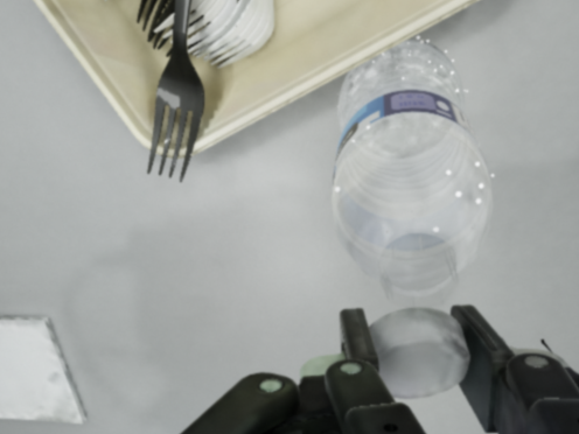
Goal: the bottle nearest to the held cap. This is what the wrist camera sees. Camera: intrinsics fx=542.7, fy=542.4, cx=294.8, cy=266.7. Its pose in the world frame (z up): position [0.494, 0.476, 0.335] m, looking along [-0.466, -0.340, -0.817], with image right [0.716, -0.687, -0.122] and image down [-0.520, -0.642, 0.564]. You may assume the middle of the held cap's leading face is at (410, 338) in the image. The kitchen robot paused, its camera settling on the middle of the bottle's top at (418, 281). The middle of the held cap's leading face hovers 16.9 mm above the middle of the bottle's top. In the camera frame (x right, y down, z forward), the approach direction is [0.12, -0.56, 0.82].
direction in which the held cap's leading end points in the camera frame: [-0.02, -0.71, 0.71]
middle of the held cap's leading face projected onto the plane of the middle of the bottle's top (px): (408, 303)
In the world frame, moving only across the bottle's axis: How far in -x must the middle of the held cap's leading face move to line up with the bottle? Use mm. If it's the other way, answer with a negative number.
-8
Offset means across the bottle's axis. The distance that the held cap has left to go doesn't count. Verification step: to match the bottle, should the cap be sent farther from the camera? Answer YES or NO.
NO
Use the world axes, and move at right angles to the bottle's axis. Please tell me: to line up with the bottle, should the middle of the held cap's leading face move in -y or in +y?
+y
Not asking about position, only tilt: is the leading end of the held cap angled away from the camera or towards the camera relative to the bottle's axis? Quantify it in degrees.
towards, 12°
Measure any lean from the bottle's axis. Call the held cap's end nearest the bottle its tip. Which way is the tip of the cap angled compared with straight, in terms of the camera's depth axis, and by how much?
Toward the camera, 12°
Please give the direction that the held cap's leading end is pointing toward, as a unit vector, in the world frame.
[0.02, 0.23, -0.97]
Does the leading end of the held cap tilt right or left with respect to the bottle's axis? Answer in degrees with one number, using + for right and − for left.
-6
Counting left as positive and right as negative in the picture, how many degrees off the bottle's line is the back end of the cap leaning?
-6°
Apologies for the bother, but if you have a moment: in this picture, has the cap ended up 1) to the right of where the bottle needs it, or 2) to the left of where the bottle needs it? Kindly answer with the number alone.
2
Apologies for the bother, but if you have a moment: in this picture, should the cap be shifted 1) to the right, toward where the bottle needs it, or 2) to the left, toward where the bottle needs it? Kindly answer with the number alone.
1
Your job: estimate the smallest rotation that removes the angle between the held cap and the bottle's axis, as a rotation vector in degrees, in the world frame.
[-13, 1, 0]
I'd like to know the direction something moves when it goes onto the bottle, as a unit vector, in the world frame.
[0.00, 0.00, -1.00]
